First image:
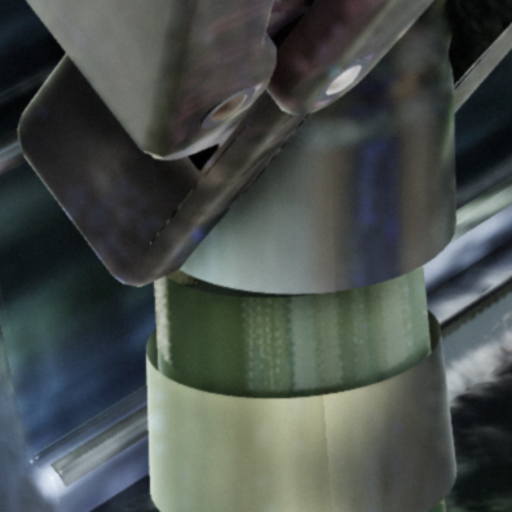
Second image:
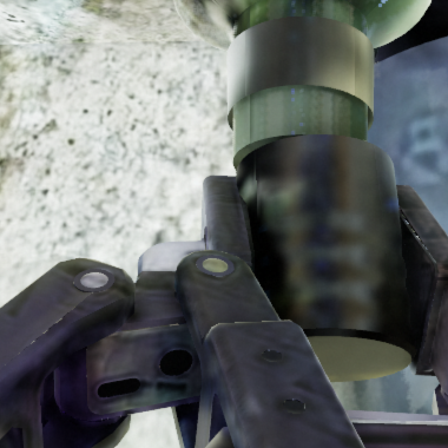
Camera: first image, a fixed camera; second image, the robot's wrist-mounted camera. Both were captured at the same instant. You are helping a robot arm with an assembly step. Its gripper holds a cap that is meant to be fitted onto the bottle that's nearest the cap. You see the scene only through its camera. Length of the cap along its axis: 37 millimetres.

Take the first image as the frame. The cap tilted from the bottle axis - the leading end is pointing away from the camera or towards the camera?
away

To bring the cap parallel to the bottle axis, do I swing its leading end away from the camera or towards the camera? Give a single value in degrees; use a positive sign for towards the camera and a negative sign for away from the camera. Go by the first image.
+5

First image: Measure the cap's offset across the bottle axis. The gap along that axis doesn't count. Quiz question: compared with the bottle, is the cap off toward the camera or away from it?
Toward it

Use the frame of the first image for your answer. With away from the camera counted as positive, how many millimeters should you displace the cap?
4.7 mm

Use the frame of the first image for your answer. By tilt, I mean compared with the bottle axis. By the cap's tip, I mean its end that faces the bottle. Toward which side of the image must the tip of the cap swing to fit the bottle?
Right

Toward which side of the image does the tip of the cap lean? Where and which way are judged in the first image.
Left

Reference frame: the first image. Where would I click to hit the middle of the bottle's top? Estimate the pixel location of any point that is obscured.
(286, 246)

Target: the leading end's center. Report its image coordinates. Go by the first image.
(303, 225)

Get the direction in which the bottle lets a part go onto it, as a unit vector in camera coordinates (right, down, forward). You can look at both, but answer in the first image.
[0.08, 0.93, 0.35]

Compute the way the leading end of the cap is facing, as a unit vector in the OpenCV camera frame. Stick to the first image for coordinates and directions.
[0.06, 0.90, 0.43]

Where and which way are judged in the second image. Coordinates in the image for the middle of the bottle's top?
(299, 164)

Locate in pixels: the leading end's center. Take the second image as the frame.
(313, 174)

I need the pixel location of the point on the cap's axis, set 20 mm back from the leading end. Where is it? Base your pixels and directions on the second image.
(319, 268)

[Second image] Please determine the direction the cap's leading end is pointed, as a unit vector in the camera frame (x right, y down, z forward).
[0.06, -0.85, 0.52]

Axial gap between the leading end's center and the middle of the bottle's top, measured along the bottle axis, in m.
0.0040 m

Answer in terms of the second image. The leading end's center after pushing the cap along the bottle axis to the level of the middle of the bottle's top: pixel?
(313, 156)

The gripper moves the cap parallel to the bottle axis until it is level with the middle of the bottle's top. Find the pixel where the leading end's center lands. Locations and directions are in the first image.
(305, 261)
